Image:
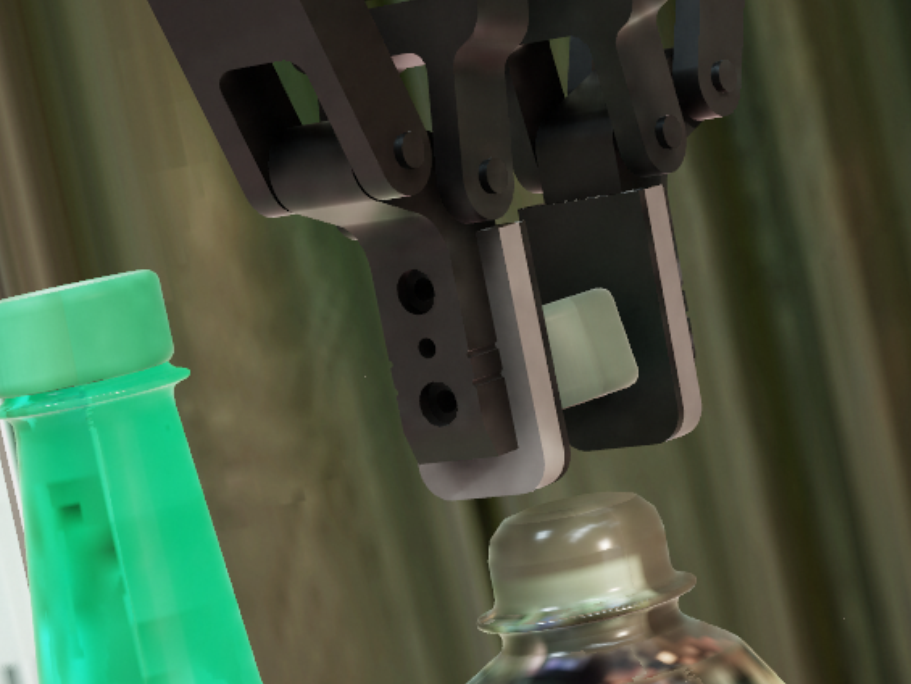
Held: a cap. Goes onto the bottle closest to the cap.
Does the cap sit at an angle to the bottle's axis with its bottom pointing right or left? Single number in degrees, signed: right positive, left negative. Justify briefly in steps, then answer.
Bottom at (546, 415)
10 mm back along its center line: (523, 350)
If it were straight, that would be at (531, 348)
The difference has a component of 8.7 px left
At about 6.85 px/mm, that's 8.7 / 6.85 = 1.3 mm
Its top leans asin(1.3 / 10) = 7° that way, so its bottom points right
Final answer: 7

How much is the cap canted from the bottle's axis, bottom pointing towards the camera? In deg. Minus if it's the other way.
5

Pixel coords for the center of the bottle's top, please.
(567, 503)

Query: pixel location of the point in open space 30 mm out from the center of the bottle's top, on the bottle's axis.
(525, 301)

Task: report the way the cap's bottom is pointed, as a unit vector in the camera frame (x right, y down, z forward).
[0.33, 0.94, -0.02]

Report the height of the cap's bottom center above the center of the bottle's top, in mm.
12.8 mm
